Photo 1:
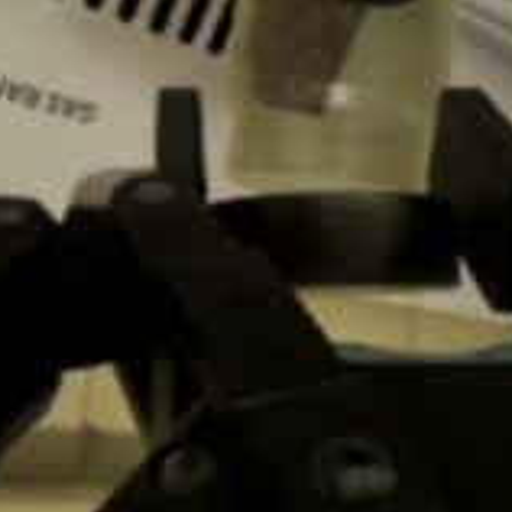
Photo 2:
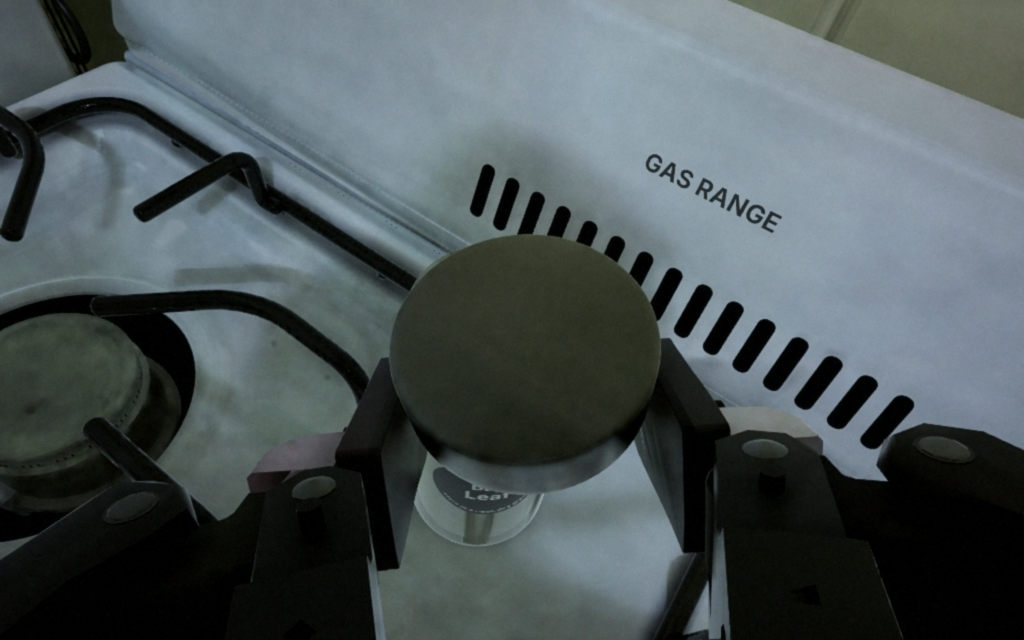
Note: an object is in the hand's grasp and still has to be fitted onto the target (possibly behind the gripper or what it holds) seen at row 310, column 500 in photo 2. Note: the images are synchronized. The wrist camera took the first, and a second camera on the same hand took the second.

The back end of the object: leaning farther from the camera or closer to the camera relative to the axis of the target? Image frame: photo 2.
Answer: Closer
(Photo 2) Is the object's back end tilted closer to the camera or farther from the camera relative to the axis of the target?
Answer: Closer
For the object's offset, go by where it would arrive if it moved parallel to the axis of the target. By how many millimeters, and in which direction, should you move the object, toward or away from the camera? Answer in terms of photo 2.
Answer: 17.8 mm away from the camera
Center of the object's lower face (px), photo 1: (319, 208)
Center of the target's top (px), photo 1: (323, 191)
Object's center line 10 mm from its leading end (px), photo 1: (322, 268)
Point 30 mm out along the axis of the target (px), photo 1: (304, 352)
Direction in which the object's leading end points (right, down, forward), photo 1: [-0.01, -0.97, 0.22]
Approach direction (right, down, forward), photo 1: [0.15, -0.97, 0.18]
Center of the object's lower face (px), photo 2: (526, 376)
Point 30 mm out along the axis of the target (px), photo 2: (514, 199)
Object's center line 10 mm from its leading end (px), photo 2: (524, 346)
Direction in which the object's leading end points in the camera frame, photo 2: [0.06, 0.56, 0.83]
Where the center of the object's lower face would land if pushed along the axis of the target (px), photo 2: (523, 391)
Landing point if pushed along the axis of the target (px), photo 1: (322, 177)
